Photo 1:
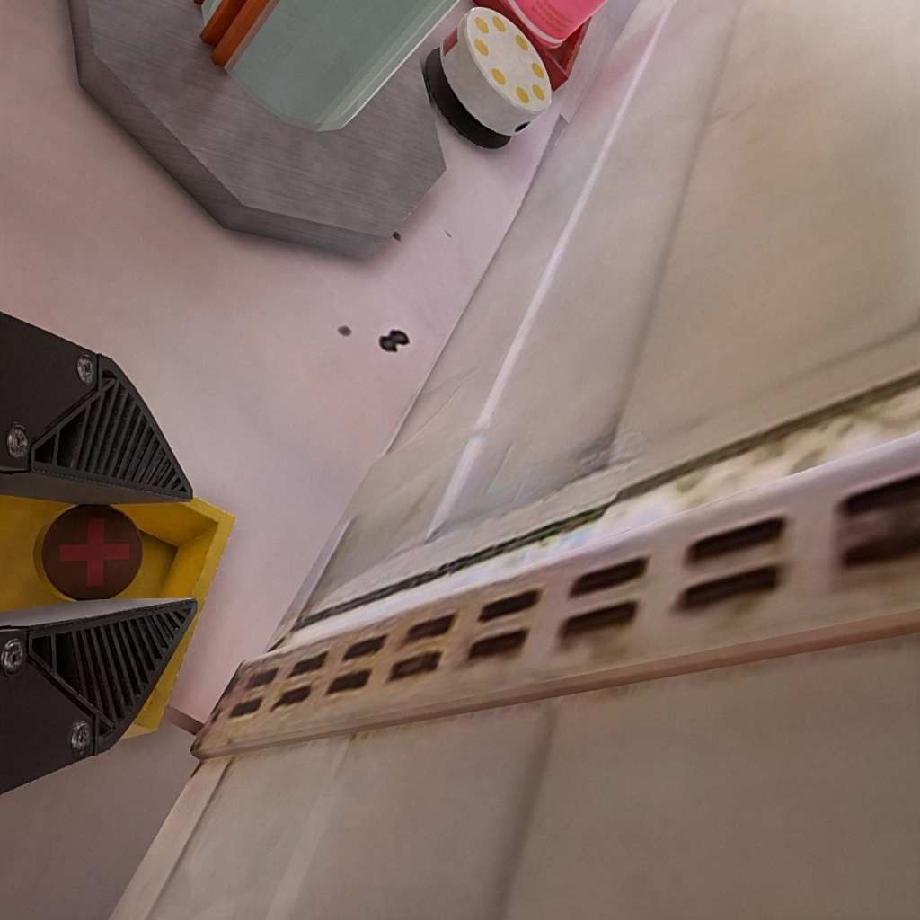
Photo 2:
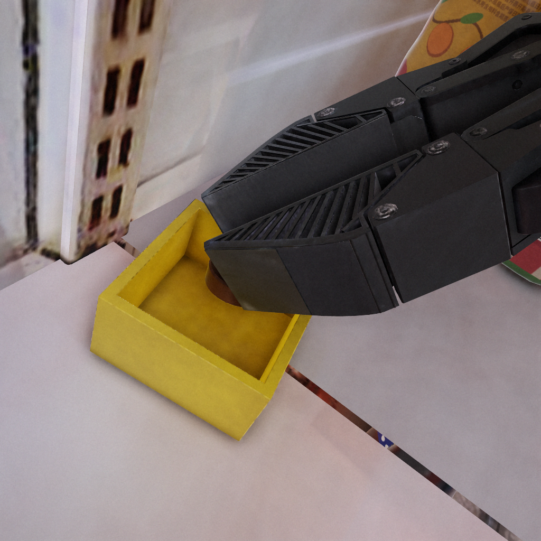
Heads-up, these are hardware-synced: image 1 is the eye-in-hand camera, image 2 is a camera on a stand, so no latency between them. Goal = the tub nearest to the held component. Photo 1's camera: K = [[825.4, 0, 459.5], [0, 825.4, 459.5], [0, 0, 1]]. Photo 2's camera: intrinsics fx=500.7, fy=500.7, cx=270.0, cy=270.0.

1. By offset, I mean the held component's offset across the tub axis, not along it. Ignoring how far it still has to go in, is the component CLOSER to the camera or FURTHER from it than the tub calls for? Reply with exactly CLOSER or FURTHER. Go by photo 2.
CLOSER
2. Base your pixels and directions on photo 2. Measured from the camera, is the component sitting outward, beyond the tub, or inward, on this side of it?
Inward
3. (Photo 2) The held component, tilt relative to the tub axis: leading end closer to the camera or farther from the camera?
Closer
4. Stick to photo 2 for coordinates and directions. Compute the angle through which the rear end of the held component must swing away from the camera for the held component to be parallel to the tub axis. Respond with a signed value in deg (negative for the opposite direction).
-12
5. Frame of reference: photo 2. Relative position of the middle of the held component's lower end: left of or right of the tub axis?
Right
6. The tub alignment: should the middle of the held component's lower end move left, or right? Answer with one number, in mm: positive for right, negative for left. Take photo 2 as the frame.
-3
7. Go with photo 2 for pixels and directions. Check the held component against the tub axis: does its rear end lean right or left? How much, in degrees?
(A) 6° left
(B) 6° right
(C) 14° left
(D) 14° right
A
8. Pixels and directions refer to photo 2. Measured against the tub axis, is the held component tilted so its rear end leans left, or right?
Left
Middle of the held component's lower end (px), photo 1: [84, 552]
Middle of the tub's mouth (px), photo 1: [89, 568]
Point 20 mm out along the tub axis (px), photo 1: [119, 548]
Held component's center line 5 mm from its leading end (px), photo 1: [92, 552]
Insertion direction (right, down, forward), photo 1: [-0.65, 0.33, 0.69]
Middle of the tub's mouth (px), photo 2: [228, 285]
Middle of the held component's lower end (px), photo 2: [238, 285]
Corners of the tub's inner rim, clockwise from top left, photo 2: [199, 207], [319, 278], [264, 383], [116, 294]
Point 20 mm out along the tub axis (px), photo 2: [246, 246]
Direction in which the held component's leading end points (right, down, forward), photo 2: [-0.29, 0.78, 0.55]
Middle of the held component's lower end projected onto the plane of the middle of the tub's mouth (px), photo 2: [235, 293]
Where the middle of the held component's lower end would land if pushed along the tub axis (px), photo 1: [78, 557]
